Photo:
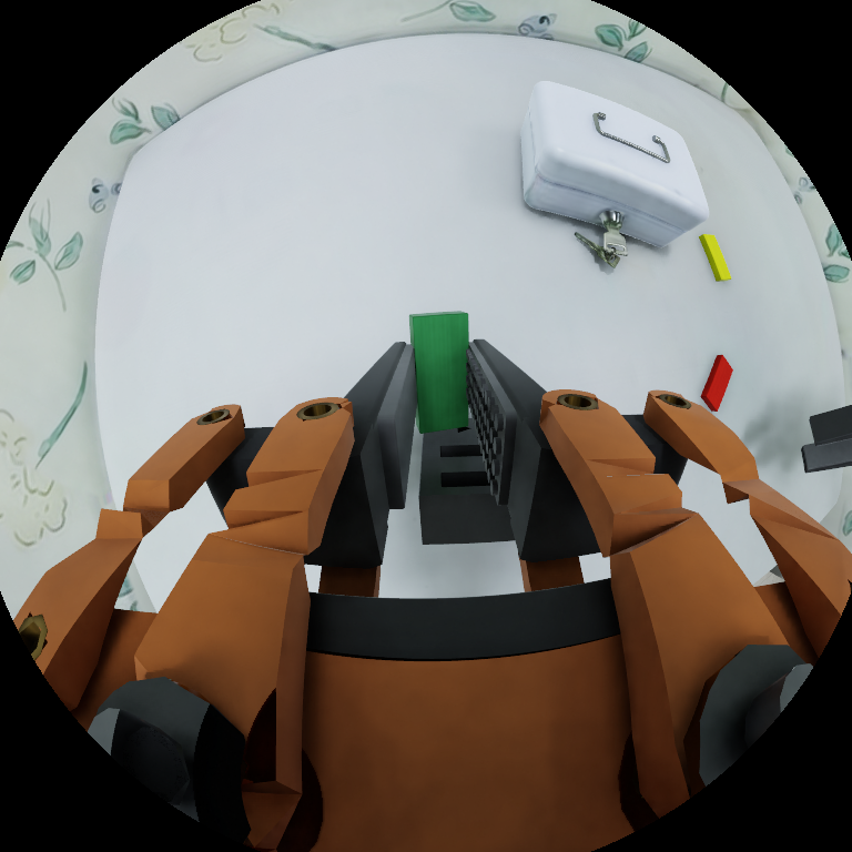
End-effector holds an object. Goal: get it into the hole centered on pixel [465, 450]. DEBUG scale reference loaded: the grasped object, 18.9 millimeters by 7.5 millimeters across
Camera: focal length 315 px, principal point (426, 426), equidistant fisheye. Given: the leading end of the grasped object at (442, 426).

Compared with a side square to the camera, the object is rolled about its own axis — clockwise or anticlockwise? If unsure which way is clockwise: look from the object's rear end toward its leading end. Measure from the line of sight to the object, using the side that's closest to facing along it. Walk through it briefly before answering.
Across its leading end, its midline runs from (417, 429) to (465, 422)
Square to the camera, that would run from (417, 426) to (467, 425)
So it's rolled about 15° anticlockwise
=> anticlockwise
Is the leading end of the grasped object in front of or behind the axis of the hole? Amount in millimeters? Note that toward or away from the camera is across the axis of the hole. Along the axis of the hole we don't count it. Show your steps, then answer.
Leading end at (442, 426), hole at (465, 450)
Gap along the axis ≈ 8.9 mm
Pushed straight in, it lands at (442, 446)
Its miss has a component of 4.5 px away from the viewer
Scale that way ≈ 1.37 px/mm
Offset = 4.5 / 1.37 = 3.3 mm
=> 3.3 mm behind
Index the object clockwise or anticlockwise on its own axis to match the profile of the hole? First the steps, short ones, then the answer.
Across its leading end, its midline runs from (417, 429) to (465, 422)
Matched to the hole, that would run from (417, 427) to (467, 425)
So it's rolled about 15° anticlockwise
=> clockwise
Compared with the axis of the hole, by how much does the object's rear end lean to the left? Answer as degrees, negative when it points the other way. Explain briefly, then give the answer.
Leading end at (442, 426)
30 mm back along its center line: (439, 349)
If it were straight, that would be at (440, 349)
The difference has a component of 0.5 px to the left
At about 2.91 px/mm, that's 0.5 / 2.91 = 0.2 mm
Its rear end leans asin(0.2 / 30) = 0° that way
=> 0
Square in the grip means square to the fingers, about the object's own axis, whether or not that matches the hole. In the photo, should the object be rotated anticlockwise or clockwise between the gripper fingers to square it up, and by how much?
It should be rotated 14° clockwise between the fingers.
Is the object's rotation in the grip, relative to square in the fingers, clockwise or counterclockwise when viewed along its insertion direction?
Counterclockwise
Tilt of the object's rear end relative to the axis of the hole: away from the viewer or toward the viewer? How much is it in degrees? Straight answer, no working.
0°
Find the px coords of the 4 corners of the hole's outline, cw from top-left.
(440, 445), (489, 444), (492, 455), (440, 457)
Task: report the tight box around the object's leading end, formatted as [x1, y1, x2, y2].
[415, 418, 468, 434]
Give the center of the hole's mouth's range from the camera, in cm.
12.2 cm
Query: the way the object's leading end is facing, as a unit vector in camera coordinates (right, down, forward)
[0.05, 0.88, 0.46]
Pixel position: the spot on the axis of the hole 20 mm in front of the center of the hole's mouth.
(466, 403)
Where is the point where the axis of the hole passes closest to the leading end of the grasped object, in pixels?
(466, 430)
